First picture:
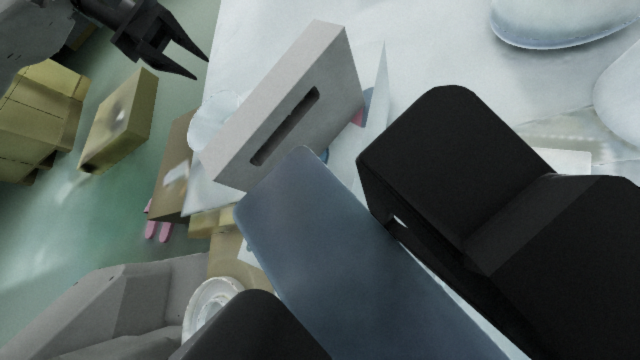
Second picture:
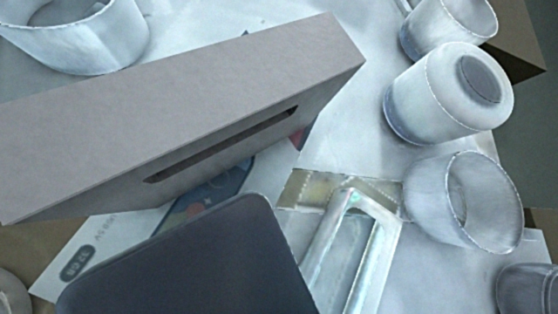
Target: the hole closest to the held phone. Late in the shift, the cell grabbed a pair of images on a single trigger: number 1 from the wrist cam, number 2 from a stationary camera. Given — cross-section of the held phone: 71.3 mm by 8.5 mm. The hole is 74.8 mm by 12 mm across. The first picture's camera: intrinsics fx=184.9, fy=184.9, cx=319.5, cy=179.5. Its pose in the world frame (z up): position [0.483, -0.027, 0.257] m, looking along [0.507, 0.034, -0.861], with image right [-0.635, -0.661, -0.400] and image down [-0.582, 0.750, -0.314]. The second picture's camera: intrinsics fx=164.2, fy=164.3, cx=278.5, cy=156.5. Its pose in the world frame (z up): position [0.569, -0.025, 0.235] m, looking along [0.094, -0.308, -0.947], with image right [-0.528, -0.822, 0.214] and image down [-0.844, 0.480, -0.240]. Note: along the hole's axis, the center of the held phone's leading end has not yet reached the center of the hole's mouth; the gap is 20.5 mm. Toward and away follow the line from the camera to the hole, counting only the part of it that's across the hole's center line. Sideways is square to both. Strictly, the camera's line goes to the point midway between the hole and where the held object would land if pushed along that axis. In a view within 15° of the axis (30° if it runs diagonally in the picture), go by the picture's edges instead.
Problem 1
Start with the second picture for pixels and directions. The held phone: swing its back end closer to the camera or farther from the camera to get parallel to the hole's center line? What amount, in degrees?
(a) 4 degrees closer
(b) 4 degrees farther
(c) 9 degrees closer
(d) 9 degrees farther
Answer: c

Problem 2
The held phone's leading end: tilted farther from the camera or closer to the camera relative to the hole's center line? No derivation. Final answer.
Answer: closer

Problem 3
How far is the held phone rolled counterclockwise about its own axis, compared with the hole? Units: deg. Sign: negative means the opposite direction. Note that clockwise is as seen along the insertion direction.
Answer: 0

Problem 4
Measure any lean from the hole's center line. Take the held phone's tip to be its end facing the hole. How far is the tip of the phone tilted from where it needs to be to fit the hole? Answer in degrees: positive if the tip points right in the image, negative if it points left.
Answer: +4°

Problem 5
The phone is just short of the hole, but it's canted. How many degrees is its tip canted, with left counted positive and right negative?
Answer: -4°
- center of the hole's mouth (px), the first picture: [285, 128]
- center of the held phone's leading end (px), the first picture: [266, 177]
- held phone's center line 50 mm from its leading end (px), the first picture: [309, 234]
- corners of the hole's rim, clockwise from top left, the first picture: [314, 84], [321, 96], [259, 167], [247, 161]
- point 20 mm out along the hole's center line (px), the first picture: [300, 140]
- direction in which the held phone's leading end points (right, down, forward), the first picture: [-0.62, -0.69, 0.36]
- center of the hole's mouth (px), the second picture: [233, 140]
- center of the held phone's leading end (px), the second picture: [175, 226]
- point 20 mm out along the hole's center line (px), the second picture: [255, 177]
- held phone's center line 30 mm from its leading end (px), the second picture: [208, 297]
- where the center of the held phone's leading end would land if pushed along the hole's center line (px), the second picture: [150, 179]
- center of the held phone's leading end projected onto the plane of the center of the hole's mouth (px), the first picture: [253, 161]
